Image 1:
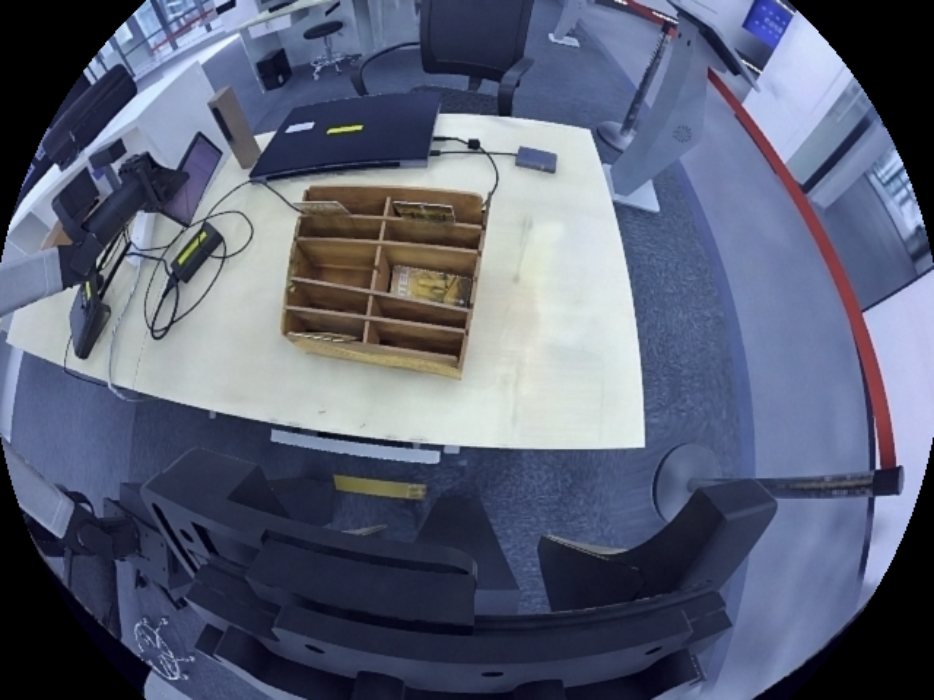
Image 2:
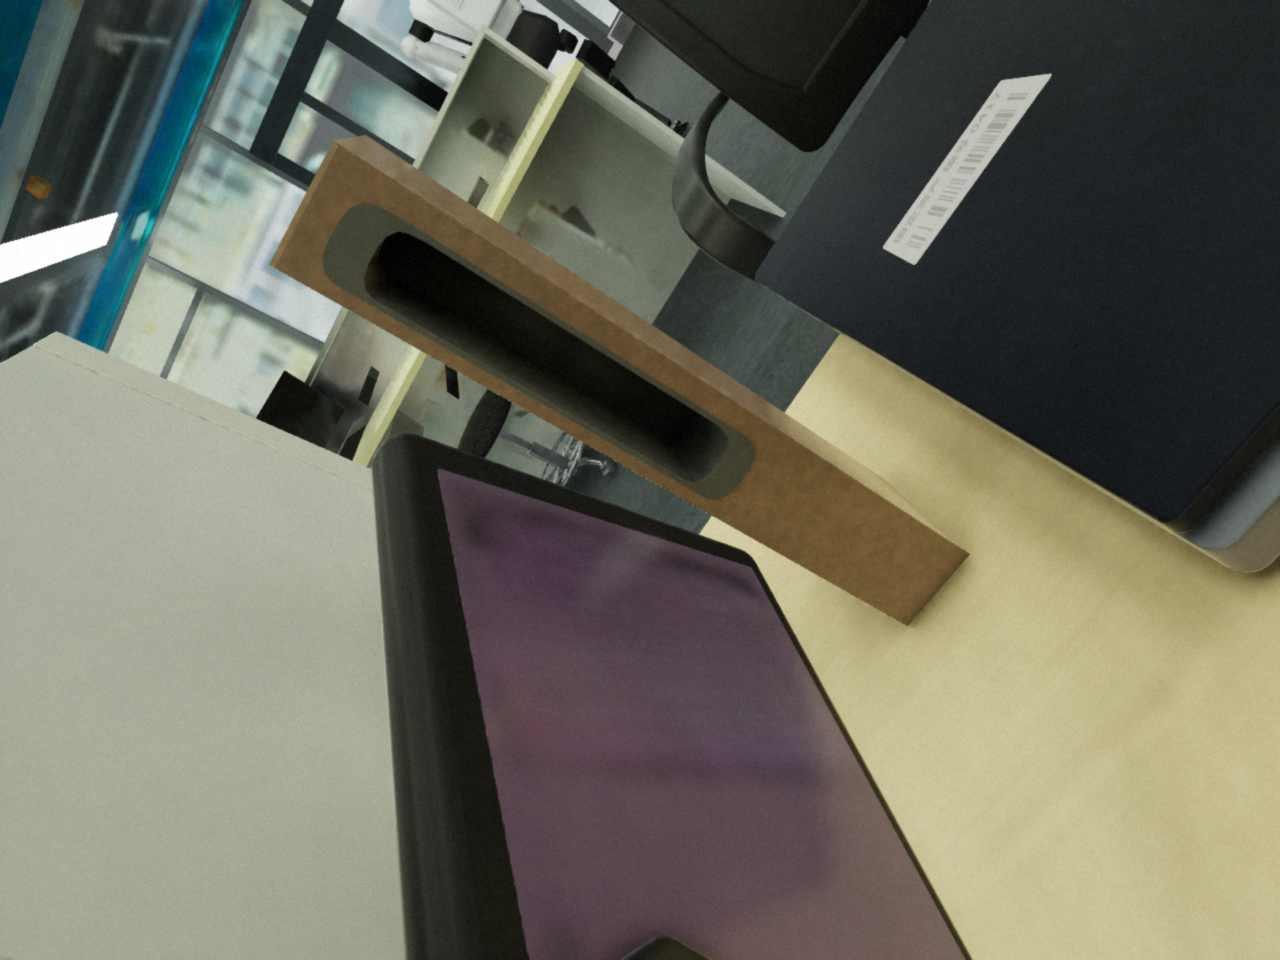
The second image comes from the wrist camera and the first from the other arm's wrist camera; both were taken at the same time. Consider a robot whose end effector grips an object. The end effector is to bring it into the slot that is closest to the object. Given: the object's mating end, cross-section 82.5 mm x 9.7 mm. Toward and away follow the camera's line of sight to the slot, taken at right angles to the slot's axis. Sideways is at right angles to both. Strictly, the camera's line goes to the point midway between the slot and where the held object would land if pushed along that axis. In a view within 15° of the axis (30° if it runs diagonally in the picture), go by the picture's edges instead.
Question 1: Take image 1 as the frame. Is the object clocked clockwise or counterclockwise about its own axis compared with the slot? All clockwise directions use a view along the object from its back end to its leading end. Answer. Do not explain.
Counterclockwise
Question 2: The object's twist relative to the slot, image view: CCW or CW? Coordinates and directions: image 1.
CCW
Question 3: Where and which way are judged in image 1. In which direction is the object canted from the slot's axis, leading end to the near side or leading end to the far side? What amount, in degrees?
Near side, 16°
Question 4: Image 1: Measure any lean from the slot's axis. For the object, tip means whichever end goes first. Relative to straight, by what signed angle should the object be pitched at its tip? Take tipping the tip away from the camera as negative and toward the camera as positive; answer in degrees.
-16°
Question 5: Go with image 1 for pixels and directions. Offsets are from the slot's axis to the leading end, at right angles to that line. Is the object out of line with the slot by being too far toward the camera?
No
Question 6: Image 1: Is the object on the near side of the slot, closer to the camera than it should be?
No
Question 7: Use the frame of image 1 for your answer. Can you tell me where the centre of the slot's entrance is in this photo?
(223, 125)
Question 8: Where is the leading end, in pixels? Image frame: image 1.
(211, 141)
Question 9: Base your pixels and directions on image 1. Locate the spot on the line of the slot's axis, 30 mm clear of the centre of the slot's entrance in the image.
(215, 134)
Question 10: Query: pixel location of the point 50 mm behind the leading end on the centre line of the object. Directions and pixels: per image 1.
(198, 164)
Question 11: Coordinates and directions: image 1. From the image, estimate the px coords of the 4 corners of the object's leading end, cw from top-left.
(197, 130), (200, 130), (223, 152), (221, 152)
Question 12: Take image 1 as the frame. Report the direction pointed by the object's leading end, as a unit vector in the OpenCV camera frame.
[0.23, -0.97, 0.06]
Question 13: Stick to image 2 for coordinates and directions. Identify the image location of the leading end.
(587, 509)
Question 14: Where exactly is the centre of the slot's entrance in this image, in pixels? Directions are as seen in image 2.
(562, 369)
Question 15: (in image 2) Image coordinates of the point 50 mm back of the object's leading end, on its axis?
(675, 751)
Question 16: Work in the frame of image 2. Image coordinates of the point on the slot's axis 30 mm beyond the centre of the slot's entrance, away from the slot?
(580, 416)
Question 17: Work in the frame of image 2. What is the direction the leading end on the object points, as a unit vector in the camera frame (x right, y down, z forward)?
[-0.29, -0.65, 0.70]
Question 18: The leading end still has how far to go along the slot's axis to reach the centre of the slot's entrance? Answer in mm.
35.9 mm
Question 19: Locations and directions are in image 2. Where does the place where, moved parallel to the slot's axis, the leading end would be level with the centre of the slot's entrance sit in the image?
(566, 438)
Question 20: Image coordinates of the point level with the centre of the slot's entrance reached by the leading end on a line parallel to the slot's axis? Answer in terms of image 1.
(219, 130)
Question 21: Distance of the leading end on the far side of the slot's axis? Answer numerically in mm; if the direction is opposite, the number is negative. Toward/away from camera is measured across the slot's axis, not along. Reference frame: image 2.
15.7
